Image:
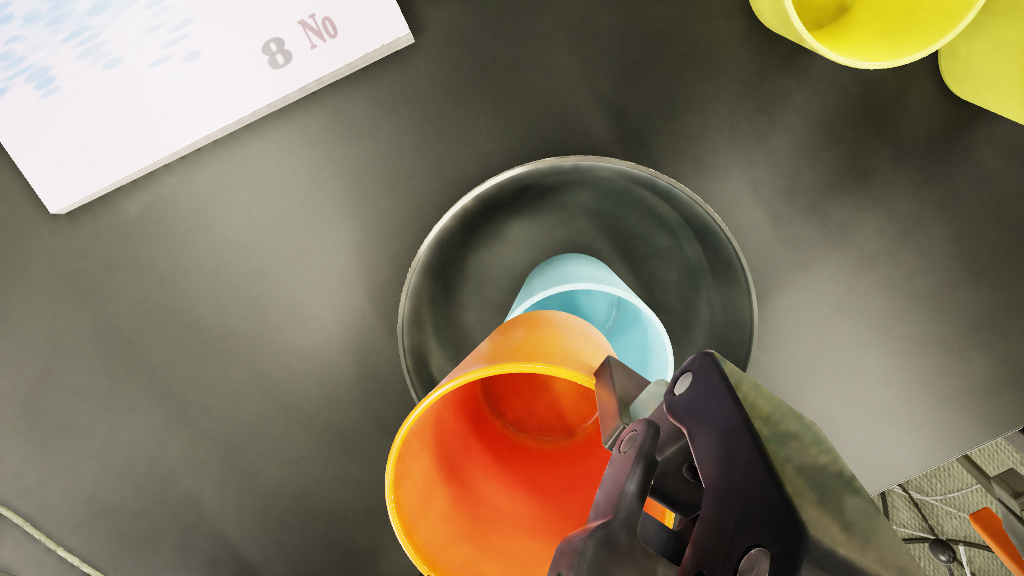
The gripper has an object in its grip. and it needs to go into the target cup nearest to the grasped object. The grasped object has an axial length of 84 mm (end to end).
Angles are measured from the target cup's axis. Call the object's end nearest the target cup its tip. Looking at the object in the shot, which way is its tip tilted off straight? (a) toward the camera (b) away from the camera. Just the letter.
b

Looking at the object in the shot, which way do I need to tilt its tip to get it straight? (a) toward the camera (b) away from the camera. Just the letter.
a

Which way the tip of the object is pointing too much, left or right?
It points too much to the right.

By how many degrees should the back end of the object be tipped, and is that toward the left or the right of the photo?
5°, toward the right.

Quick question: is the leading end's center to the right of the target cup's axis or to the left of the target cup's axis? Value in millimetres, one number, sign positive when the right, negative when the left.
-14.0

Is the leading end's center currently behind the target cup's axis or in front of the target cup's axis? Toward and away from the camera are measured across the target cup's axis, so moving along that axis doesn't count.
In front

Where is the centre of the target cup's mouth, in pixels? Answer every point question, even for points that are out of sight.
(581, 369)

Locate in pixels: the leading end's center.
(547, 377)

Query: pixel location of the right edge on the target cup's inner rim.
(668, 362)

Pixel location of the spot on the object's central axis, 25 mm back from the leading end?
(542, 405)

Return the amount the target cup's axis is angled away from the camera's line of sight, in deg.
26 deg

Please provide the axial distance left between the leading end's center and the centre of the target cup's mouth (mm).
30.4 mm

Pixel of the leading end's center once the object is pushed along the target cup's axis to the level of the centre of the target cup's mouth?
(545, 344)

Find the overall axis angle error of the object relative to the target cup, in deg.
6 deg
